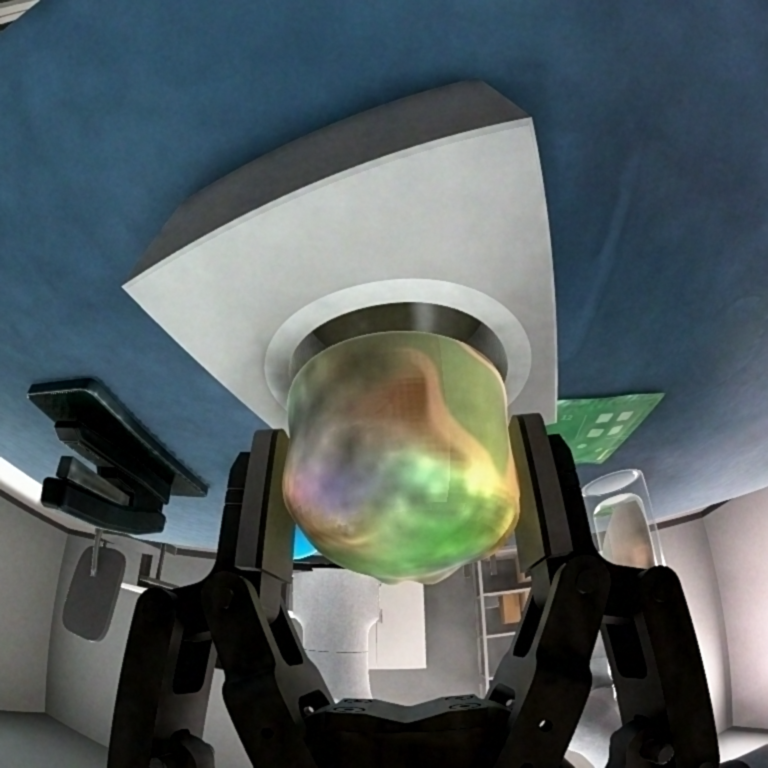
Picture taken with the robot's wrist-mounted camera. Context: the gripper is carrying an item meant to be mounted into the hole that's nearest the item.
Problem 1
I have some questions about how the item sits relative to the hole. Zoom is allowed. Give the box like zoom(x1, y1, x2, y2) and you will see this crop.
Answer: zoom(120, 210, 560, 650)
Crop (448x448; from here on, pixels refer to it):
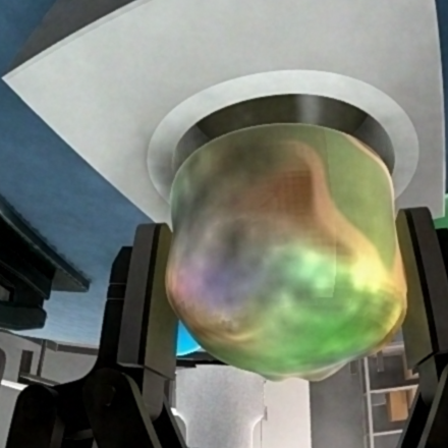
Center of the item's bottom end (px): [281, 193]
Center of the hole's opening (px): [283, 176]
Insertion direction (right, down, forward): [-0.01, -0.80, 0.60]
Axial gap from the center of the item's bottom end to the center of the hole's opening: 2.6 mm
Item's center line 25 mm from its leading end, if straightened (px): [283, 274]
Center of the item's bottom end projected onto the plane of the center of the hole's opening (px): [280, 185]
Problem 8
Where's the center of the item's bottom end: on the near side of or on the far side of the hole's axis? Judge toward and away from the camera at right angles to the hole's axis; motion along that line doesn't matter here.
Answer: Far side
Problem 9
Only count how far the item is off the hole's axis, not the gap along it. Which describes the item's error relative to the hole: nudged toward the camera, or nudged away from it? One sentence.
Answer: It's nudged away from the camera.
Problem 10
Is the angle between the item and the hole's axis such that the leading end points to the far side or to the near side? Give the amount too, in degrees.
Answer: 1 deg to the far side
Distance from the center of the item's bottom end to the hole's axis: 4.6 mm
